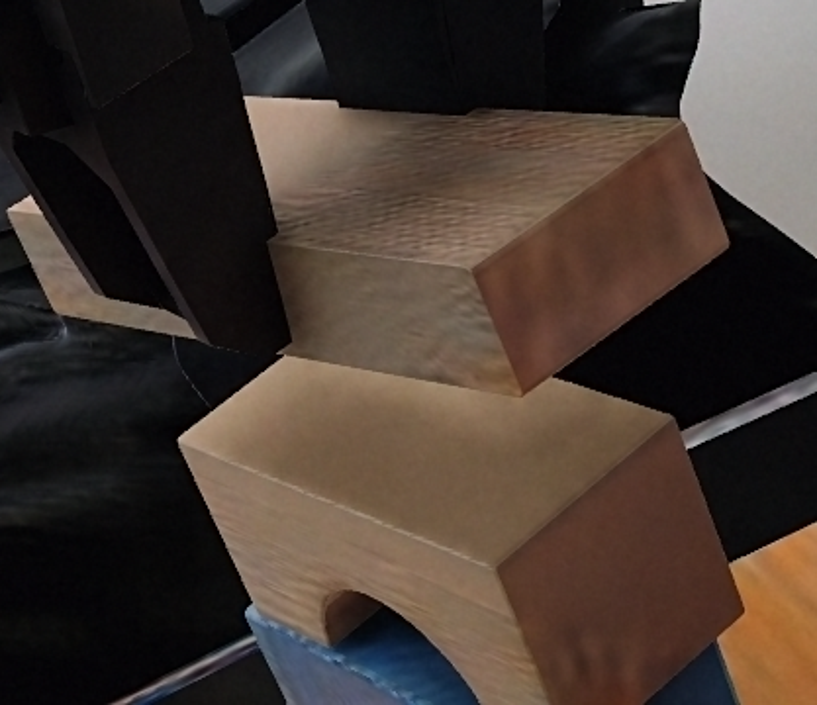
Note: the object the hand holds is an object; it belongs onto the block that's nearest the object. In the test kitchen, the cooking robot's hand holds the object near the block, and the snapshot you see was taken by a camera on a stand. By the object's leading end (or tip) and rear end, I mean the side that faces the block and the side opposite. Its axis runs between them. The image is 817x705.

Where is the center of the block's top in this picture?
(411, 426)
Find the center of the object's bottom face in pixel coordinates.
(360, 284)
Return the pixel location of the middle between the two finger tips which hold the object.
(332, 237)
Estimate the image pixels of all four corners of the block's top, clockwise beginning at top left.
(170, 439), (341, 305), (680, 412), (494, 569)
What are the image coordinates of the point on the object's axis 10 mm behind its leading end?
(326, 204)
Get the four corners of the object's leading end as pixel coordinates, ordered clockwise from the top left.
(54, 314), (235, 197), (734, 249), (525, 400)
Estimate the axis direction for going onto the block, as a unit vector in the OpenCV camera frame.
[0.36, 0.80, 0.47]
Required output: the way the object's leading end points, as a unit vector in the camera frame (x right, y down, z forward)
[0.39, 0.86, 0.34]
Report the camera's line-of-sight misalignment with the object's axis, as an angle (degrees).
70°
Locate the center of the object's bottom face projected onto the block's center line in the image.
(326, 221)
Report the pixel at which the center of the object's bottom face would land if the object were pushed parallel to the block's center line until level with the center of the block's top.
(448, 496)
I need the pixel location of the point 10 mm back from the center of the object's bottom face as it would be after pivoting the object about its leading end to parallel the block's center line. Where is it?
(329, 208)
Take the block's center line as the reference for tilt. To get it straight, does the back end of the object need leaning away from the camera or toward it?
Toward the camera
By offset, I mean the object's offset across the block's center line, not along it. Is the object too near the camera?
Yes
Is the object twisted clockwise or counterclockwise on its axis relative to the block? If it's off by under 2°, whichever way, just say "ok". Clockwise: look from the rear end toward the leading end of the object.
ok
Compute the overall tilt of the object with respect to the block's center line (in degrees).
8°
